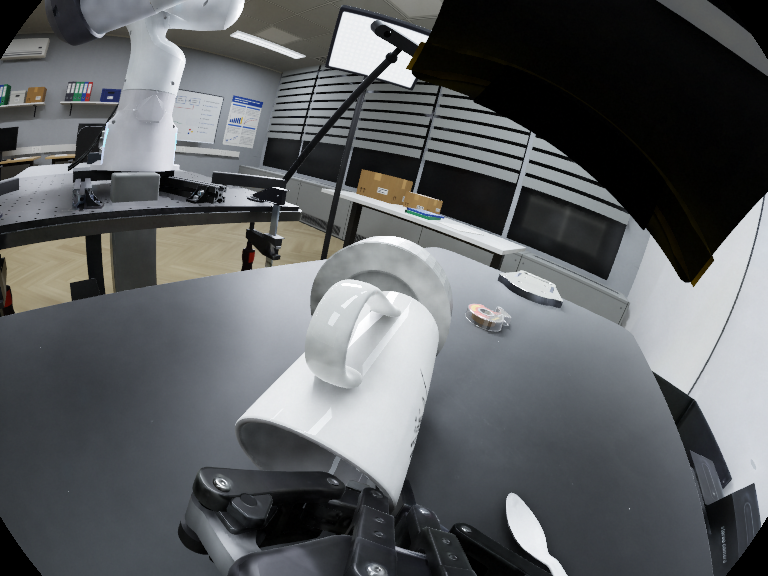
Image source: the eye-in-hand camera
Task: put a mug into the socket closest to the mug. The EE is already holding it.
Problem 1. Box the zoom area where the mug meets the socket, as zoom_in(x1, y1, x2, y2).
zoom_in(240, 250, 530, 540)
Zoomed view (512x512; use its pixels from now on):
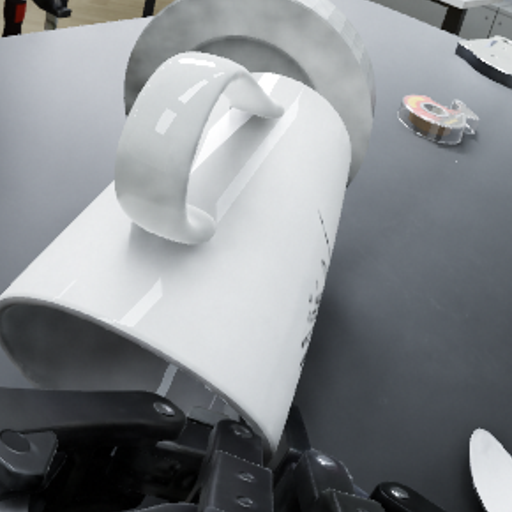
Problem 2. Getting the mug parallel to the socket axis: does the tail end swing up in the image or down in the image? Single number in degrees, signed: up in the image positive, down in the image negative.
+11
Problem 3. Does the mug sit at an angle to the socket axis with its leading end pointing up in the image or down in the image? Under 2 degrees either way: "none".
Up
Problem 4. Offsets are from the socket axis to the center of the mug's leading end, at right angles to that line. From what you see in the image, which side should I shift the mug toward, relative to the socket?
The left
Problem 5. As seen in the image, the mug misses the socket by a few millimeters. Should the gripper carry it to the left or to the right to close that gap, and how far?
To the left, 20 mm
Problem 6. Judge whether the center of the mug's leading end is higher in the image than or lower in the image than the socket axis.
Lower
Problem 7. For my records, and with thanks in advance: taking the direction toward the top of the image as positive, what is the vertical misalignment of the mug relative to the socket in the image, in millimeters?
-2 mm
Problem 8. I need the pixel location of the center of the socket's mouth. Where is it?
(239, 115)
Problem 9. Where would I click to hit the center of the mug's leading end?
(271, 143)
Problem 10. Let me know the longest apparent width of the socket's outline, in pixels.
163 px
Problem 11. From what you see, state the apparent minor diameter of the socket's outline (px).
146 px
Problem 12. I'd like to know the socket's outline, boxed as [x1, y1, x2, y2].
[164, 35, 321, 187]
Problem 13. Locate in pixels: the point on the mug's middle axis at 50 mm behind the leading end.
(226, 221)
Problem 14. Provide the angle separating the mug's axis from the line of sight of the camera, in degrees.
40 degrees
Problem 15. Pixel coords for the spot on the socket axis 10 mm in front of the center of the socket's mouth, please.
(233, 123)
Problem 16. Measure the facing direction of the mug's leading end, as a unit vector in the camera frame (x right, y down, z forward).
[0.34, -0.44, 0.83]
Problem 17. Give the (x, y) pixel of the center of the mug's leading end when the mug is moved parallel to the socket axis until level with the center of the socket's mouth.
(281, 124)
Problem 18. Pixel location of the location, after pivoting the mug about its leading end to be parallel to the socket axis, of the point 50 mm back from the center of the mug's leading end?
(237, 202)
